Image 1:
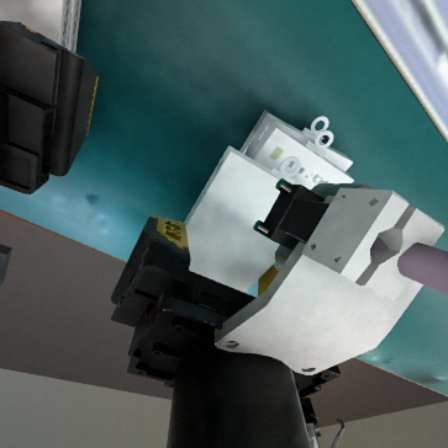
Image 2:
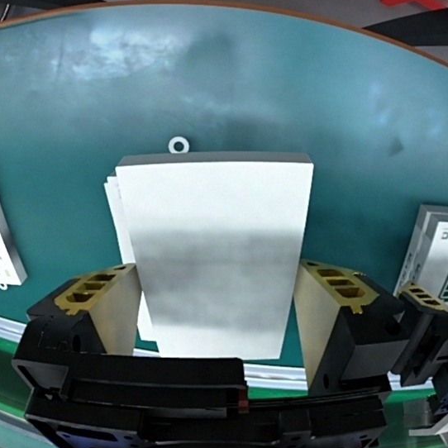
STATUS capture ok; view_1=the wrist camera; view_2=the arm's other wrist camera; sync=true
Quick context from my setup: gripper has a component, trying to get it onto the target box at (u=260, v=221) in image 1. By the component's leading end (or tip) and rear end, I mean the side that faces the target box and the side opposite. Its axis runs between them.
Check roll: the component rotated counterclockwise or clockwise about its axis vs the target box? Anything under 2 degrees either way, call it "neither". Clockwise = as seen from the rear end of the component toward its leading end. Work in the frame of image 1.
neither
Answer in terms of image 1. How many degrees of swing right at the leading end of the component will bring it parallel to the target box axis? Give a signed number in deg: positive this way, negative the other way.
1
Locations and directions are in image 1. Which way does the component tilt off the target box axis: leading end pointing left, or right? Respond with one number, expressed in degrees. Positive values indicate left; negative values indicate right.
1
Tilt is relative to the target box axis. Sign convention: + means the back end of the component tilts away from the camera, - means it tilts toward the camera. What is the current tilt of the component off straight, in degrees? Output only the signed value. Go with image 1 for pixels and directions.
-6
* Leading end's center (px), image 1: [226, 242]
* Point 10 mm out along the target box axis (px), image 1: [262, 228]
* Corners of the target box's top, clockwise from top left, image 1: [276, 126], [355, 180], [250, 277], [185, 253]
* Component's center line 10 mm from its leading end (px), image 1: [227, 250]
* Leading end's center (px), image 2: [217, 271]
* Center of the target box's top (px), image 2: [182, 275]
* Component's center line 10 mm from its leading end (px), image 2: [217, 284]
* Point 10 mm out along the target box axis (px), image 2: [180, 285]
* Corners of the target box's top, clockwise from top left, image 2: [106, 176], [249, 175], [241, 346], [140, 340]
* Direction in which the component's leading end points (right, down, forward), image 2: [0.00, -0.62, 0.78]
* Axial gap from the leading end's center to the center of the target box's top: 21.3 mm
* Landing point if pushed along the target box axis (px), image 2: [220, 250]
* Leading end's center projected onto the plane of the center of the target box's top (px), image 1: [224, 226]
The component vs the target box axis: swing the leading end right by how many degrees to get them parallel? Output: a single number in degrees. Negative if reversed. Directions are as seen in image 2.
4
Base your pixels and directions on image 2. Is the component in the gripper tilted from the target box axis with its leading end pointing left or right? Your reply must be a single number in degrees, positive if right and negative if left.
-4
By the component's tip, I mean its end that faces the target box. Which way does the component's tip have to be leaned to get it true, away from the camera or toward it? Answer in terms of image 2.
Away
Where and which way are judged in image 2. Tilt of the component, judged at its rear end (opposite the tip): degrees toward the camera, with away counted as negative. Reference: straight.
-4°
